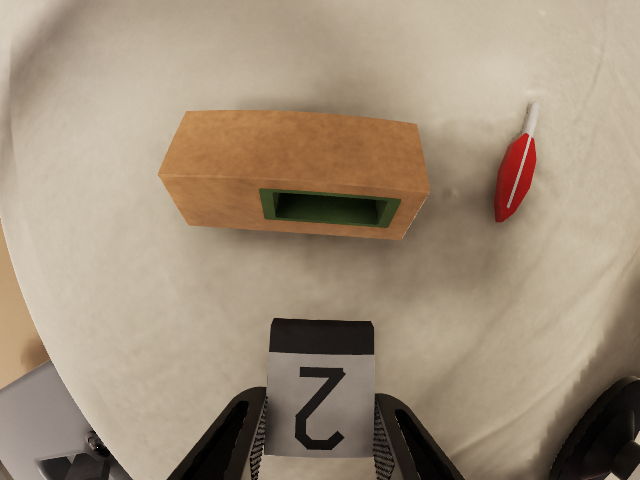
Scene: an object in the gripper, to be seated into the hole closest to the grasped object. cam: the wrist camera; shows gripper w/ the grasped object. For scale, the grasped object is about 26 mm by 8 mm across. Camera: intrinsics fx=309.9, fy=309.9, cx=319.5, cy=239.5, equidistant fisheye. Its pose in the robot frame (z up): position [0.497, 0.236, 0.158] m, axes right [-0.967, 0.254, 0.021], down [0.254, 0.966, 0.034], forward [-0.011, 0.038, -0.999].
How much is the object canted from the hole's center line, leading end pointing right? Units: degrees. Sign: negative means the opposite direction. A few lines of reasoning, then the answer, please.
Leading end at (322, 322)
30 mm back along its center line: (319, 436)
If it were straight, that would be at (316, 436)
The difference has a component of 3.1 px right
At about 4.07 px/mm, that's 3.1 / 4.07 = 0.8 mm
Its rear end leans asin(0.8 / 30) = 2° that way, so its leading end points left
So: -2

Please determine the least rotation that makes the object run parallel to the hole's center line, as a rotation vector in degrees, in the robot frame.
[0, 1, -1]

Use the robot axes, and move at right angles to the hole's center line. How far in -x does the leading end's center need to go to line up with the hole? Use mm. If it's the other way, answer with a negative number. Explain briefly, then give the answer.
Move right ≈ 0.3 mm, along [-0.95, 0.30, 0.04]
Move away from the camera ≈ -6.8 mm, along [0.11, 0.47, -0.87]
x: 0.3 × -0.95 + -6.8 × 0.11 = -1.0 mm
So: 1.0

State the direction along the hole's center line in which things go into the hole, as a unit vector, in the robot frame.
[-0.28, -0.83, -0.48]

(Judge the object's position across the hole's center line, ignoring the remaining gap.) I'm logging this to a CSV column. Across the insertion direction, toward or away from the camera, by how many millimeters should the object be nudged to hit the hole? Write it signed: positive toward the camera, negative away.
6.8

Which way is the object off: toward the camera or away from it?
Away from the camera, 6.8 mm.

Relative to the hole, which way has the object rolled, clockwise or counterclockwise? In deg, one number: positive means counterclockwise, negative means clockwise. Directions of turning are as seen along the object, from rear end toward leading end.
1

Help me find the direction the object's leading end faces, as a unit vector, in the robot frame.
[-0.26, -0.83, -0.49]

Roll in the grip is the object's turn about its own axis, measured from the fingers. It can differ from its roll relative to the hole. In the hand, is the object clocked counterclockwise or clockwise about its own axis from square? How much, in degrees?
Counterclockwise, 1 degree
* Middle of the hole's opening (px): (328, 209)
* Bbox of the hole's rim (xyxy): [272, 192, 388, 224]
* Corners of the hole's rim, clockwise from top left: (272, 192), (388, 200), (377, 224), (275, 217)
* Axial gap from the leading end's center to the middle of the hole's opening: 30.5 mm
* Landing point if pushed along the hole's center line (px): (327, 221)
